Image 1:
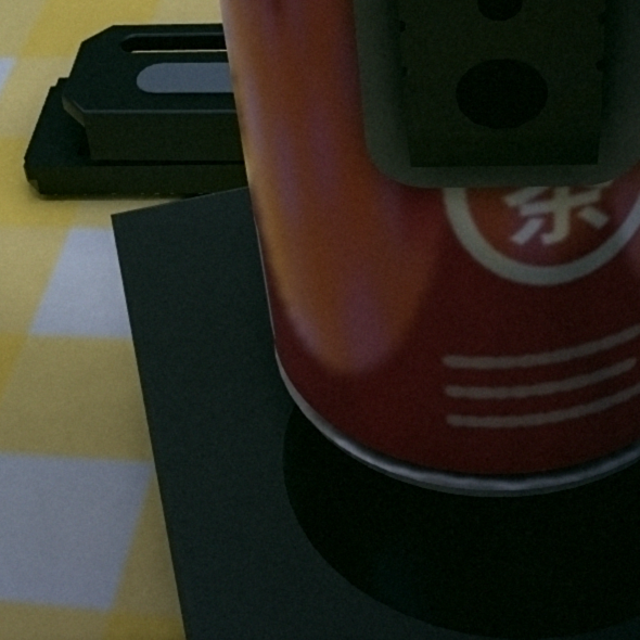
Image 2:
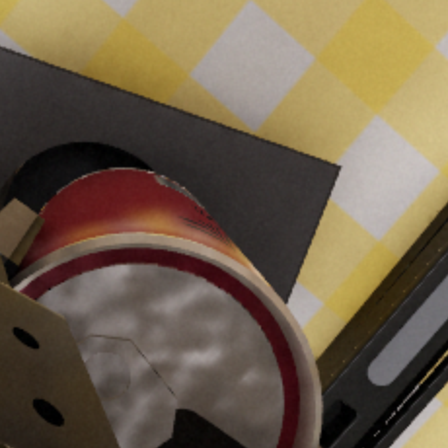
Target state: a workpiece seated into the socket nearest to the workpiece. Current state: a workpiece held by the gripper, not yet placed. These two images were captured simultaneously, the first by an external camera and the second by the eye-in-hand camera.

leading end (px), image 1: (488, 333)
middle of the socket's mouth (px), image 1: (503, 449)
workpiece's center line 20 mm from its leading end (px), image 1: (484, 206)
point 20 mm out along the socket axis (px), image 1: (502, 327)
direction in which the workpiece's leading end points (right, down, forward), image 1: [0.19, 0.75, 0.63]
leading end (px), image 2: (123, 265)
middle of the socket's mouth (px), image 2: (85, 238)
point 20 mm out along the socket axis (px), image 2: (82, 256)
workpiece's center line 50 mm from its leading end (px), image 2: (128, 330)
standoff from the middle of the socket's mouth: 7.8 mm
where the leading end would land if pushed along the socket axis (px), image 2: (122, 257)
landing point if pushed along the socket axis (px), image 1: (489, 378)

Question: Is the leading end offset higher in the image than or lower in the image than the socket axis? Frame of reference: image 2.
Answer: lower

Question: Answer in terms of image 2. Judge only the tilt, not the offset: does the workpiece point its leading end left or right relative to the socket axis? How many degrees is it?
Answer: 0°

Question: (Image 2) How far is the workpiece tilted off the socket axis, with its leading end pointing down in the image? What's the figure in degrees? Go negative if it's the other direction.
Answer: 1

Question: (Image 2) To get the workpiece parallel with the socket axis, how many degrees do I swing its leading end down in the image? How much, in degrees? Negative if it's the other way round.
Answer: -1

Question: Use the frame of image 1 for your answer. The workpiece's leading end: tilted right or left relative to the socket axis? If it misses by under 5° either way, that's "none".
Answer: none

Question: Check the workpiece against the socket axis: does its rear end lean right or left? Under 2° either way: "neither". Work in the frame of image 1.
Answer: neither
